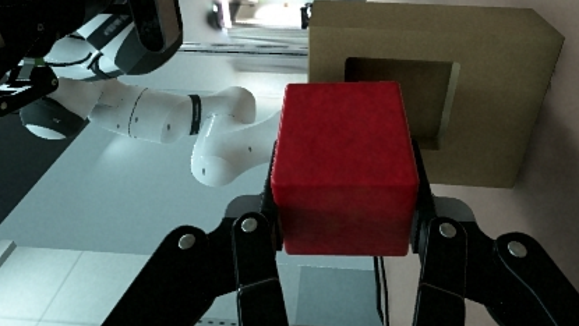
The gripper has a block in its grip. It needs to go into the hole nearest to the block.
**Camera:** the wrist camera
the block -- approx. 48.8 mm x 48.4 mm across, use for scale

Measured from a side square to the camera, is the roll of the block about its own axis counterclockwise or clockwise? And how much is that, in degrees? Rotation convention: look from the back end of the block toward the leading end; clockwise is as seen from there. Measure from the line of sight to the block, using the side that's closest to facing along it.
0°
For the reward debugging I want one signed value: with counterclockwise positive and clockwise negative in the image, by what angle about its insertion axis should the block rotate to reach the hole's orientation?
-4°
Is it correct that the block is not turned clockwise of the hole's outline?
Yes
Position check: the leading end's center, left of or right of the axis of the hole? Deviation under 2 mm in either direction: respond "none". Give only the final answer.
Left
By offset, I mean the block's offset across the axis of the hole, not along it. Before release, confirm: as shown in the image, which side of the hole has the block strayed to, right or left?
Left
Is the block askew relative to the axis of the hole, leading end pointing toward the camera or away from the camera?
Toward
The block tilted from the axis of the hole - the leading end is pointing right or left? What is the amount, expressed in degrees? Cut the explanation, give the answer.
0°
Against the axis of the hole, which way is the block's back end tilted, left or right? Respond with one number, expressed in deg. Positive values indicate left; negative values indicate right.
0
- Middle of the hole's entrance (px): (396, 106)
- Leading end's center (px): (342, 119)
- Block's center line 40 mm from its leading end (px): (344, 199)
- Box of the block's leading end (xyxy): [285, 79, 399, 153]
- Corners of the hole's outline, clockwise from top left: (345, 56), (461, 62), (442, 150), (340, 144)
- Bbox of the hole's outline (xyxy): [340, 56, 461, 150]
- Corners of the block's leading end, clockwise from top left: (285, 81), (399, 79), (392, 153), (295, 153)
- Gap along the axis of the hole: 9.8 mm
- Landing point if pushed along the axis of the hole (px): (343, 106)
